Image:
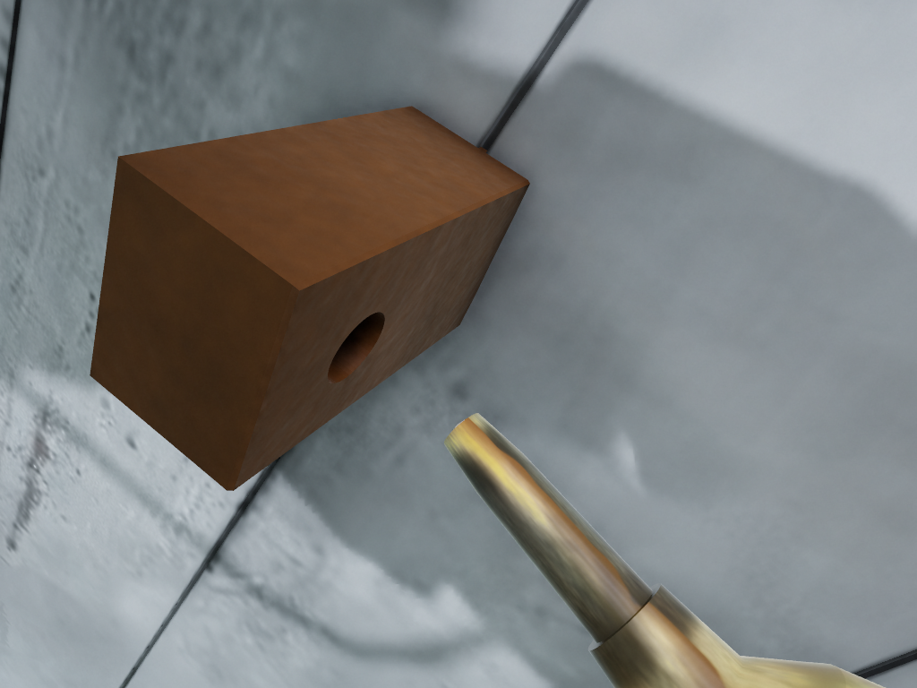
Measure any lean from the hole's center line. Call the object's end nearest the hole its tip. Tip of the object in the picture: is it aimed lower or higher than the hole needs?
higher

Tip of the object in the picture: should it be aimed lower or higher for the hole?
lower

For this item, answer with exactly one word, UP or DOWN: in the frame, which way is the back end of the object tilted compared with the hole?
DOWN

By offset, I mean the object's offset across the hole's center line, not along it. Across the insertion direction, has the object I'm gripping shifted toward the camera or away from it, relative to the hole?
It has shifted away from the camera.

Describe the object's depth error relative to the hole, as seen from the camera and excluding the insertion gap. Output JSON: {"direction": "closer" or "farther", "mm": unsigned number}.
{"direction": "farther", "mm": 7}

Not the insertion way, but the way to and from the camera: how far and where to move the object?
7 mm closer to the camera

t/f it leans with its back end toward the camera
true

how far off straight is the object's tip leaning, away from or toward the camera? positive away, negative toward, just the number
+5°
